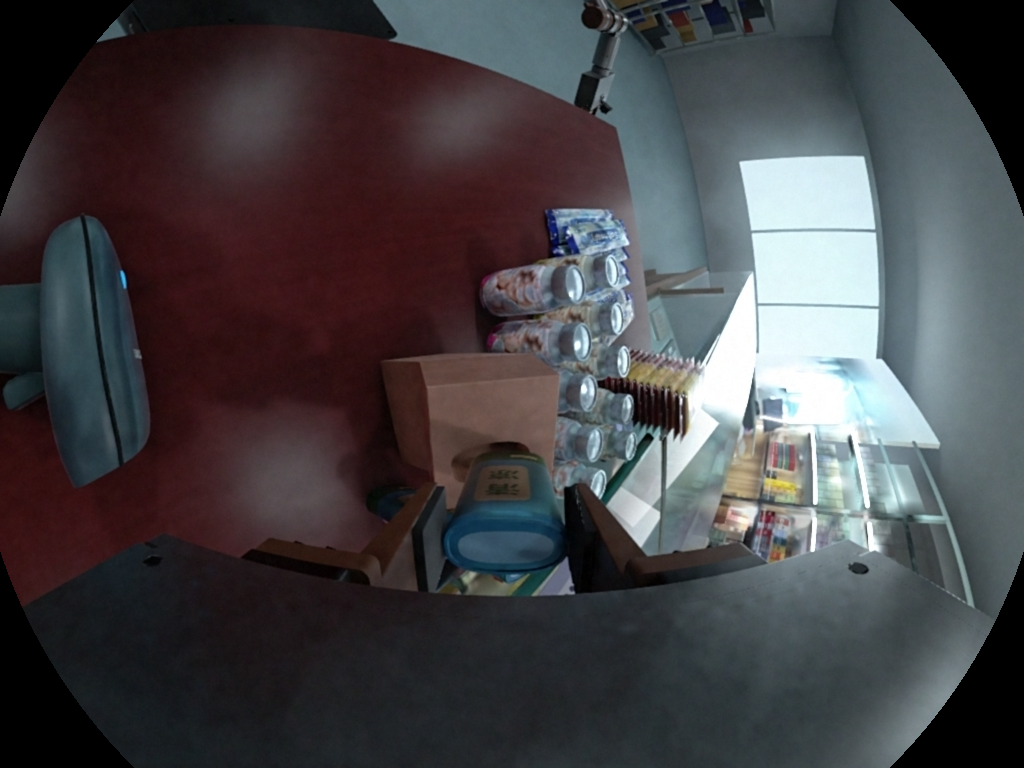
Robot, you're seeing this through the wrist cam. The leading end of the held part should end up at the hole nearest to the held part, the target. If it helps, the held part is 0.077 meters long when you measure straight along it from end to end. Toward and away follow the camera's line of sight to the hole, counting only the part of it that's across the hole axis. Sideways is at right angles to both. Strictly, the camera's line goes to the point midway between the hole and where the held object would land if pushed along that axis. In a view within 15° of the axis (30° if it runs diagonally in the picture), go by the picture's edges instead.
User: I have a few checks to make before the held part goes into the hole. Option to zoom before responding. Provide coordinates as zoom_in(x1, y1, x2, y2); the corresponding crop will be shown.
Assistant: zoom_in(420, 390, 650, 620)
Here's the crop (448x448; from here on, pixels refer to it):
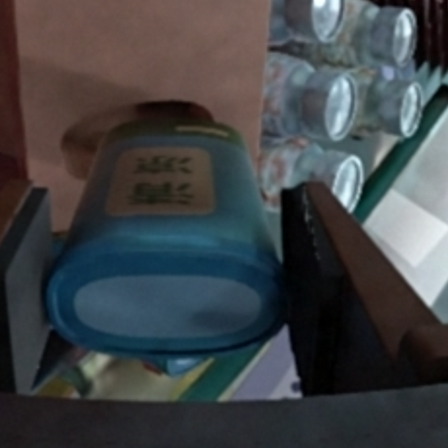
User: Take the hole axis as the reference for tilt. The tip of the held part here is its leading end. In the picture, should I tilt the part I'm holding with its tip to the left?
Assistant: Yes
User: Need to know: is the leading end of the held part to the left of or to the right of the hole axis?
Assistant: Right
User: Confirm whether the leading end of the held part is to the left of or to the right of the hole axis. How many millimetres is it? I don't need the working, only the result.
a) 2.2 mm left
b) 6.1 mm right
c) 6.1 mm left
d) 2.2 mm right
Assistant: b
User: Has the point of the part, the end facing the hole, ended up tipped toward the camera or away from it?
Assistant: Away from it
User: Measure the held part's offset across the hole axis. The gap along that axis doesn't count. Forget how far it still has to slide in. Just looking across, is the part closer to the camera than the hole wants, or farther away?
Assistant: farther away
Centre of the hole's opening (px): x=139, y=142
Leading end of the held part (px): x=173, y=156
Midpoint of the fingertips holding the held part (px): x=167, y=252
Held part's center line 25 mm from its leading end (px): x=171, y=191
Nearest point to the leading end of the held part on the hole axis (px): x=147, y=157
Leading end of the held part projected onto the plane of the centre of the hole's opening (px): x=164, y=141
